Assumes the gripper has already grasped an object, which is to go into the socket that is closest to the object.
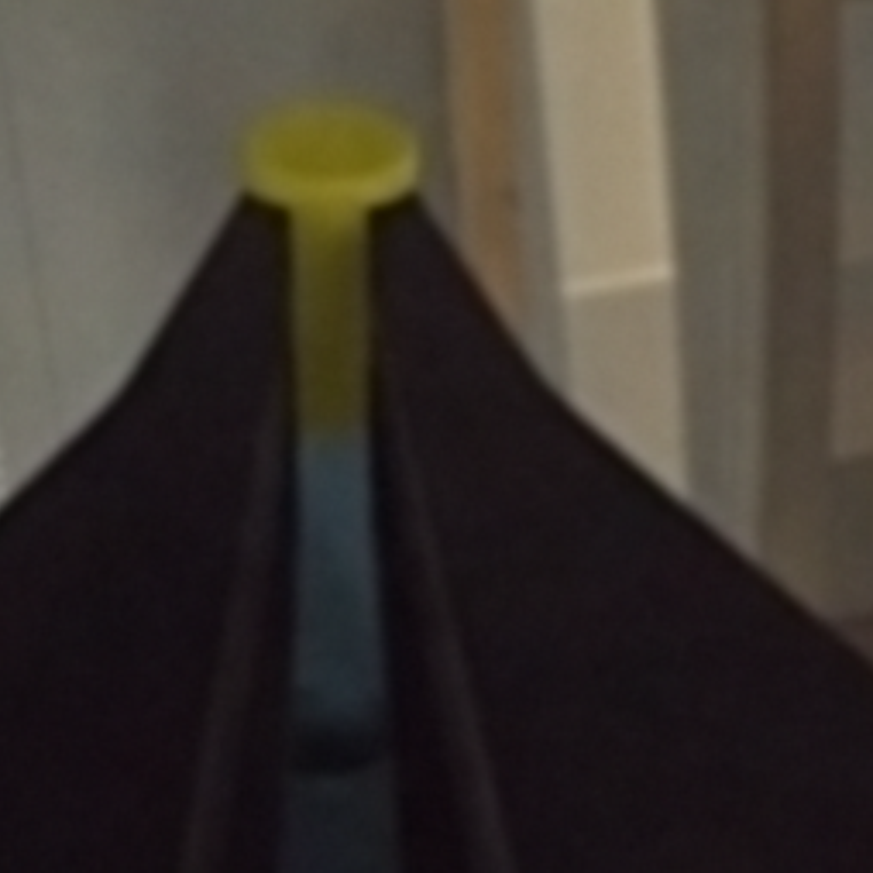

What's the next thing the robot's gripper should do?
Tilt the object's tail end 4° left and 10° farther from the camera, pivoting on its leading end. Shift the object 1.4 mm left and 5.6 mm closer to the camera. Then push it straight in.
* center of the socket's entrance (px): (323, 729)
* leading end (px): (322, 425)
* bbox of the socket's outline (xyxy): [247, 684, 400, 777]
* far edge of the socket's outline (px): (321, 685)
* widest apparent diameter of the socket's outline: 153 px
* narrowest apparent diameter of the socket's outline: 92 px
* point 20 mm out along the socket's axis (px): (308, 513)
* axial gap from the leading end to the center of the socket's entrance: 24.2 mm
